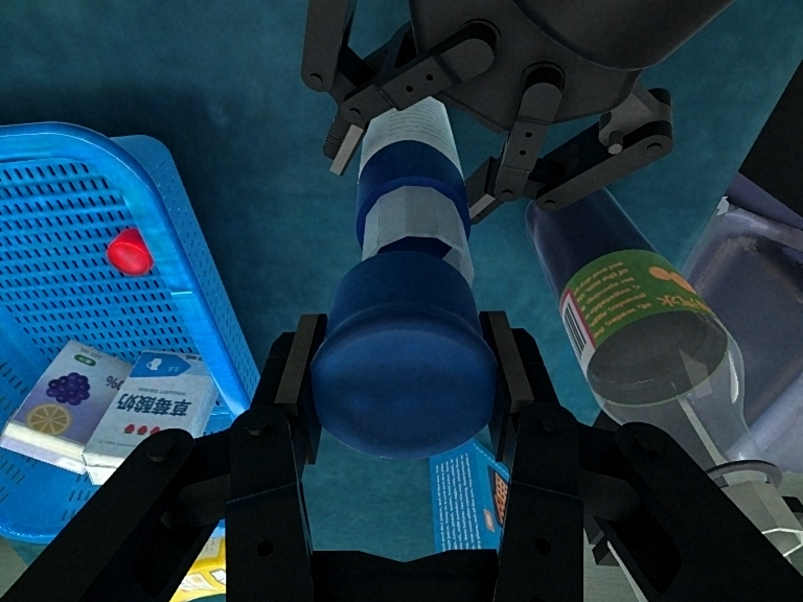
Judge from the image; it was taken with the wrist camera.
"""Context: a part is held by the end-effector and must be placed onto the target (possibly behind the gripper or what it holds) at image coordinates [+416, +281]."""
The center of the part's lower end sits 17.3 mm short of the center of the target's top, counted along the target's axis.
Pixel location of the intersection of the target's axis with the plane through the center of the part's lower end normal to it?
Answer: [418, 314]
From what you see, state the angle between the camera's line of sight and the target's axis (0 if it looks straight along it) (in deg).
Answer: 36
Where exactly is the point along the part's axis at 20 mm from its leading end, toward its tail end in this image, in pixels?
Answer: [403, 355]
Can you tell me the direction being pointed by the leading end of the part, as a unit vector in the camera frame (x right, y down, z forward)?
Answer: [0.00, -0.56, 0.83]
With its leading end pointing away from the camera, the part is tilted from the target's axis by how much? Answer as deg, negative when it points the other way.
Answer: 4
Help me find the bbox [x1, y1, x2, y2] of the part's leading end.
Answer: [331, 250, 474, 367]
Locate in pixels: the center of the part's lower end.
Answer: [403, 313]
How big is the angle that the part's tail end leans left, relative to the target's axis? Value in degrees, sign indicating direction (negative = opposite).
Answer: 0
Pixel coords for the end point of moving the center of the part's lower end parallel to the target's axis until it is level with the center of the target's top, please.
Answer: [402, 281]
